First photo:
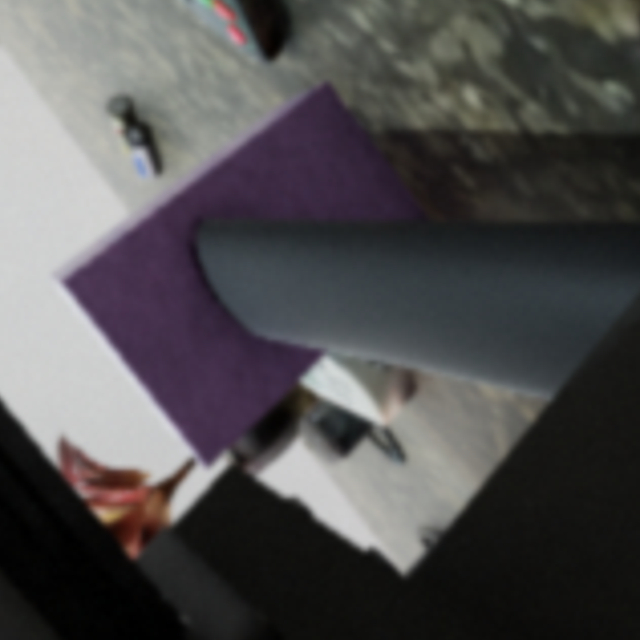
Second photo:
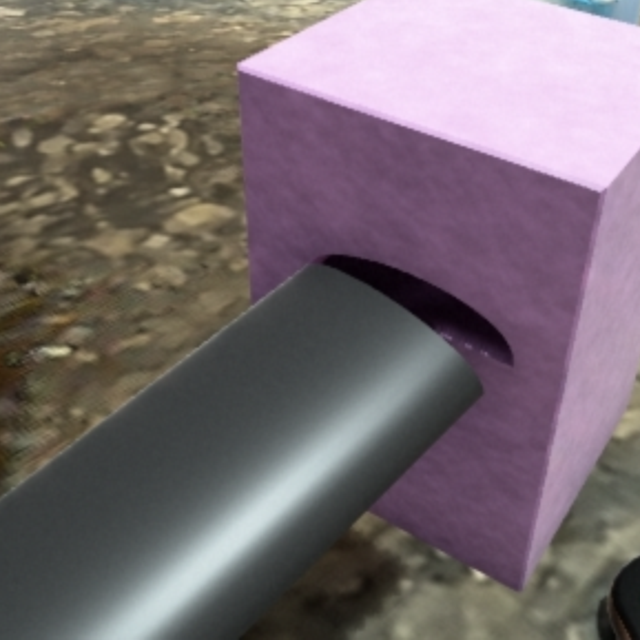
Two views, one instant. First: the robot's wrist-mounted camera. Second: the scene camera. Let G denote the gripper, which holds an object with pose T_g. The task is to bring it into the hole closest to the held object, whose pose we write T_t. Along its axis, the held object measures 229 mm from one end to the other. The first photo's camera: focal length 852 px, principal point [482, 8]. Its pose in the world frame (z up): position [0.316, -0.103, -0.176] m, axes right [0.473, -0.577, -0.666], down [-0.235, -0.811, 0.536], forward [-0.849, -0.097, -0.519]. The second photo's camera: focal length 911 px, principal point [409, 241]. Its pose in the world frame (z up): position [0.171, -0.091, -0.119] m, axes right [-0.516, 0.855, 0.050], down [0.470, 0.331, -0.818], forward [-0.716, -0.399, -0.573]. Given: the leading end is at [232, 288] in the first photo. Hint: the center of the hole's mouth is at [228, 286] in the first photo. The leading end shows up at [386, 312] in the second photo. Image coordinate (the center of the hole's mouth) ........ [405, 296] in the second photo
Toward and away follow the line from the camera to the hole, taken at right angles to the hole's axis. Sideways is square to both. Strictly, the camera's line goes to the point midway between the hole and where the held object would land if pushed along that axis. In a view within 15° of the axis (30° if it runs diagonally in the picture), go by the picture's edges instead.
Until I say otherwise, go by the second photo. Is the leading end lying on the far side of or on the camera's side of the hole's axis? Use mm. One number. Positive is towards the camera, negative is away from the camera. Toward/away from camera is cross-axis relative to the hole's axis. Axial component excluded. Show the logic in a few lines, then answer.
The second photo: leading end at [386, 312], hole at [405, 296]
The first photo: leading end at [232, 288], hole at [228, 286]
Let g be the gap along the axis, d the offset away from the second photo's camera, and s the offset downward in the second photo
s ≈ -0.3 mm
In the second photo it looks 3.8 mm out along the axis: 0.73 g + 0.68 d = 3.8
In the first photo it looks 0.9 mm out along the axis: 0.22 g + 0.91 d - 0.34 s = 0.9
Solving: g = 5.7 mm, d = -0.5 mm
Final answer: 0.5
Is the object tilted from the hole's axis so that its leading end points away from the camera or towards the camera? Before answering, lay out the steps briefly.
If it were straight, the object would be seen about 48° from end-on
It's seen about 63° from end-on
Its back end leans 63 - 48 = 15° away from the camera, so its leading end points towards the camera
Final answer: Towards
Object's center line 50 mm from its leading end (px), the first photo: [338, 303]
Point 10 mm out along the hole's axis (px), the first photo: [237, 287]
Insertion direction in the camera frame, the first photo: [-0.47, 0.24, 0.85]
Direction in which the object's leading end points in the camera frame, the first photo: [-0.68, 0.17, 0.72]
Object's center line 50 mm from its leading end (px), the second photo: [115, 539]
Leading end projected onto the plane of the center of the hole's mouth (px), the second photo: [405, 293]
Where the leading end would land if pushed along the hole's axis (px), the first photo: [227, 287]
